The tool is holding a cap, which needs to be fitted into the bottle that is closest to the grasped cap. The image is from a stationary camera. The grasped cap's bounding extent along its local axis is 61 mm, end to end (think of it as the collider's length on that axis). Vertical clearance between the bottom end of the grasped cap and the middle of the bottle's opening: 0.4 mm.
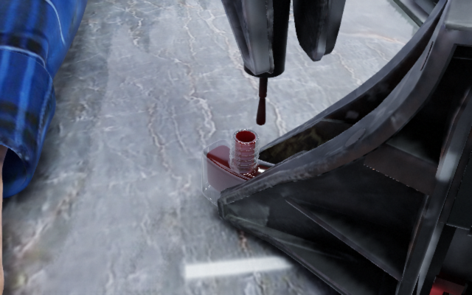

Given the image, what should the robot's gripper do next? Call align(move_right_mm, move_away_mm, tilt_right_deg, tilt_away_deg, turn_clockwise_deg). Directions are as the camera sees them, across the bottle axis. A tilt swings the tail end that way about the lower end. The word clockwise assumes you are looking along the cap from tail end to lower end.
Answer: align(-5.7, -8.3, 1, -2, 0)
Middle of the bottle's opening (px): (245, 136)
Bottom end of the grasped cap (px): (260, 123)
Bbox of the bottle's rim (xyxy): [236, 130, 254, 142]
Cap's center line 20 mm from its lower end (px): (262, 80)
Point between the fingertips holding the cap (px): (274, 39)
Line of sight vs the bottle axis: 51°
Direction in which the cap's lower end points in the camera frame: [-0.01, 0.78, 0.62]
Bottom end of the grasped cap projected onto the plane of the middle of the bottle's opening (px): (260, 124)
